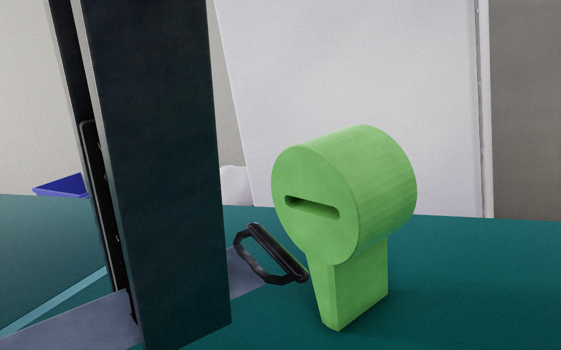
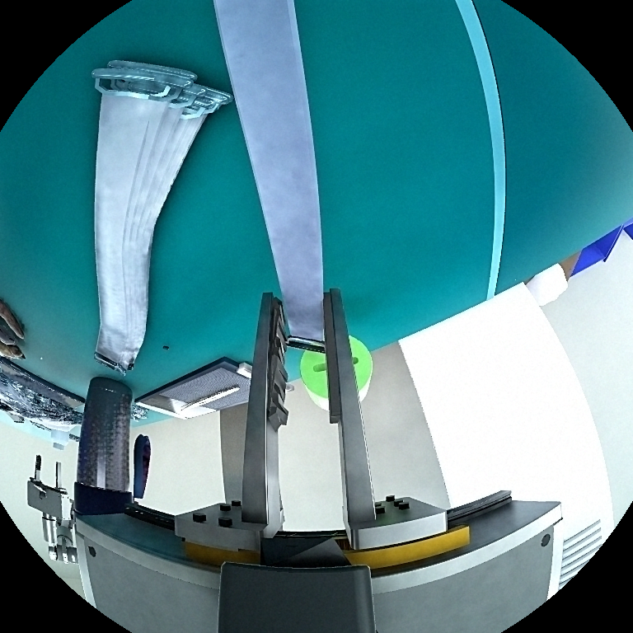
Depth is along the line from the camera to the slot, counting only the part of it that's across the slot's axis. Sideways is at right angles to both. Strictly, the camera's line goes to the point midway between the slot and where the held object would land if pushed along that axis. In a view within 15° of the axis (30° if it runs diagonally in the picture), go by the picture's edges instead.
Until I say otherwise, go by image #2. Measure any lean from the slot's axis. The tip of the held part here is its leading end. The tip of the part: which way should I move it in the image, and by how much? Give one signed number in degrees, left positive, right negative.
-2°
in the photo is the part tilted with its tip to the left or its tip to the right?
left
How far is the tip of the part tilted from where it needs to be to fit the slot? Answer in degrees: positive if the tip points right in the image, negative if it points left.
-2°
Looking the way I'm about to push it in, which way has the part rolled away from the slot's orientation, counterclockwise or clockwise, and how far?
Clockwise, 23°.
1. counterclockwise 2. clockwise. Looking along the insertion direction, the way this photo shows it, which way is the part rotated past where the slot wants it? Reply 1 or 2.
2
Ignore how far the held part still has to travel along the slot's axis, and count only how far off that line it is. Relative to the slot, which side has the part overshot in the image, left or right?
Left
